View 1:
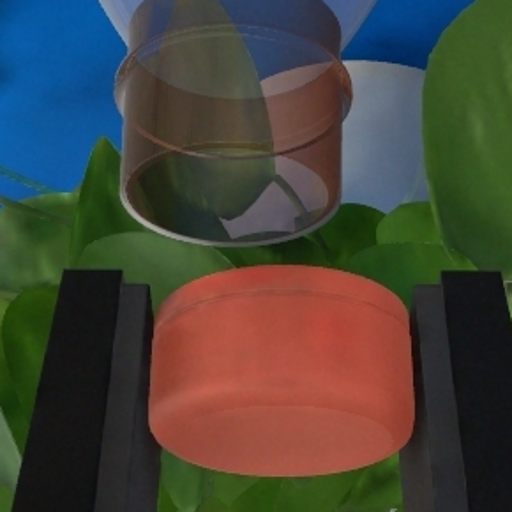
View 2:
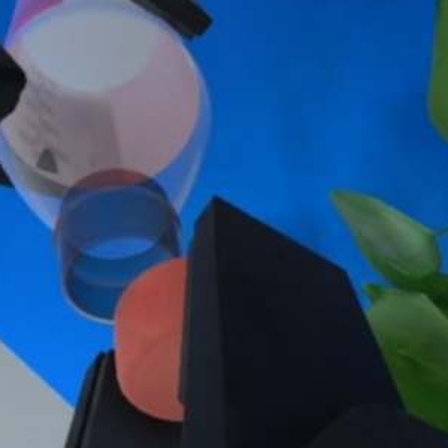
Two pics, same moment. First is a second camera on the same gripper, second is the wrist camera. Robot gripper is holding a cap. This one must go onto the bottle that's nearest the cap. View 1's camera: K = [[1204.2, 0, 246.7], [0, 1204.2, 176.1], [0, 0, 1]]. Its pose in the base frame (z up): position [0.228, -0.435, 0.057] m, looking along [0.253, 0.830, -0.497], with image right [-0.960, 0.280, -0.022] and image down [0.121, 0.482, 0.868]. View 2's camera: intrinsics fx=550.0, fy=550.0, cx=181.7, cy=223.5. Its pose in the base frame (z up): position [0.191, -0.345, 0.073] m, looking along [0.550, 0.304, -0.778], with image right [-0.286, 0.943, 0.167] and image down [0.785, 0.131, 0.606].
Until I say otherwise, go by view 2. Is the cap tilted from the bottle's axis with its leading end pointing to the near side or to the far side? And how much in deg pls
1 degree to the far side
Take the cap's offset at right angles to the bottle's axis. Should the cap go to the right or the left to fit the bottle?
It should go to the left.
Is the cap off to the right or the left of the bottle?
It's off to the right.
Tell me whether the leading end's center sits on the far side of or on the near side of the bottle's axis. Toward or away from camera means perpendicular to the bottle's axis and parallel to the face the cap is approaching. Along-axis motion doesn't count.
Far side
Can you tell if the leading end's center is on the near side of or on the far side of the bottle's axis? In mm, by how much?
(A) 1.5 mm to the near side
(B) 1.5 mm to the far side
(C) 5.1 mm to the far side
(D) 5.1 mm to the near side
B
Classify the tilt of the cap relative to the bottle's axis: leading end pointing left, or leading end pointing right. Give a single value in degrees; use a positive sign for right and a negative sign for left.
0
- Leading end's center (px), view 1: [281, 318]
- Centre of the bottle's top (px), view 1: [230, 198]
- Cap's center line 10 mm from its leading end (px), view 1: [281, 400]
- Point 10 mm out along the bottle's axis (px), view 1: [227, 278]
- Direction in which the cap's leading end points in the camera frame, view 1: [0.01, -0.86, 0.51]
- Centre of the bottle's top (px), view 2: [124, 281]
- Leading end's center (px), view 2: [190, 312]
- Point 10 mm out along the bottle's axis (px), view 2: [128, 317]
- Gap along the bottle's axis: 10.4 mm
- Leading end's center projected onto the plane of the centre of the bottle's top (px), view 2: [181, 275]
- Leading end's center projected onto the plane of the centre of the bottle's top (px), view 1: [282, 239]
